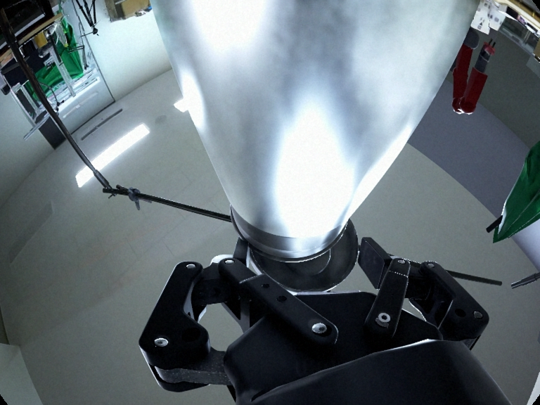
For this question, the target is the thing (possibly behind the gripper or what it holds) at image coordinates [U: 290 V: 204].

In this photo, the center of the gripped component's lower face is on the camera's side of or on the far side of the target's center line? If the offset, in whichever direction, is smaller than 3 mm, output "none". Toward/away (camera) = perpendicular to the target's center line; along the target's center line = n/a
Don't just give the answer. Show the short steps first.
Leading end at (305, 235), target at (290, 204)
Gap along the axis ≈ 19.2 mm
Pushed straight on, it lands at (309, 224)
Its miss has a component of 16.1 px towards the camera
Scale that way ≈ 1.3 px/mm
Offset = 16.1 / 1.3 = 12.4 mm
Answer: camera's side
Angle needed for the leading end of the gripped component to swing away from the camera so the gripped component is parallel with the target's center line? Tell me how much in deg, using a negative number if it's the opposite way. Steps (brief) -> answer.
Leading end at (305, 235)
10 mm back along its center line: (302, 241)
If it were straight, that would be at (303, 240)
The difference has a component of 1.2 px towards the camera
At about 1.19 px/mm, that's 1.2 / 1.19 = 1.0 mm
Its rear end leans asin(1.0 / 10) = 6° that way, so its leading end points away from the camera
Answer: -6
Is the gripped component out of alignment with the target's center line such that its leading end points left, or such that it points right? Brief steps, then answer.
Leading end at (305, 235)
10 mm back along its center line: (302, 241)
If it were straight, that would be at (303, 240)
The difference has a component of 0.9 px left
At about 1.28 px/mm, that's 0.9 / 1.28 = 0.7 mm
Its rear end leans asin(0.7 / 10) = 4° that way, so its leading end points right
Answer: right
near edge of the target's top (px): (275, 261)
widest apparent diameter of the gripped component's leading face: 116 px
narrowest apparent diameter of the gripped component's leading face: 101 px
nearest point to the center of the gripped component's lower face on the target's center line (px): (288, 216)
